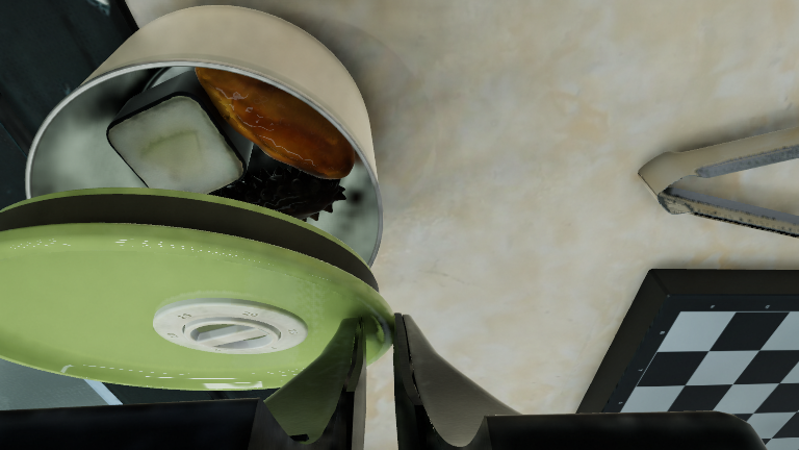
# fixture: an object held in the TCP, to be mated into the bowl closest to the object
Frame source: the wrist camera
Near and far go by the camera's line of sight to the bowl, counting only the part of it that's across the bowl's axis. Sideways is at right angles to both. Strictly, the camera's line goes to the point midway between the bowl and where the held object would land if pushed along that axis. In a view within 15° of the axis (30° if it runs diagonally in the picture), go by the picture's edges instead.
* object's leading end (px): [196, 289]
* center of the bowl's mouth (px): [217, 225]
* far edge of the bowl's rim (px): [183, 329]
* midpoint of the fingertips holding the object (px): [381, 308]
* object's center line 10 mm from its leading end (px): [190, 322]
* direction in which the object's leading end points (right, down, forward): [-0.04, -0.86, 0.51]
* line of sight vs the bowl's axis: 39°
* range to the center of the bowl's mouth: 18.5 cm
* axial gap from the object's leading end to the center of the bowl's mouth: 30.8 mm
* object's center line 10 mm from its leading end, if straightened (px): [188, 314]
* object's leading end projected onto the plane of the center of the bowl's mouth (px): [216, 226]
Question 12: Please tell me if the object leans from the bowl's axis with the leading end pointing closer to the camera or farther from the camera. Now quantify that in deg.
21° closer
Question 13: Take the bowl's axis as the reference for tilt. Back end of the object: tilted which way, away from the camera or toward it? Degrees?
Away from the camera, 21°
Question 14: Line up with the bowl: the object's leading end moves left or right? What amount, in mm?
0.0 mm
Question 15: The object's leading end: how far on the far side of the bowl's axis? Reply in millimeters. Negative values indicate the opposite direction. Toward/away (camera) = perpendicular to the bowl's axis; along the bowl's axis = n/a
0.6
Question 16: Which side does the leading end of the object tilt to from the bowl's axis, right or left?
left
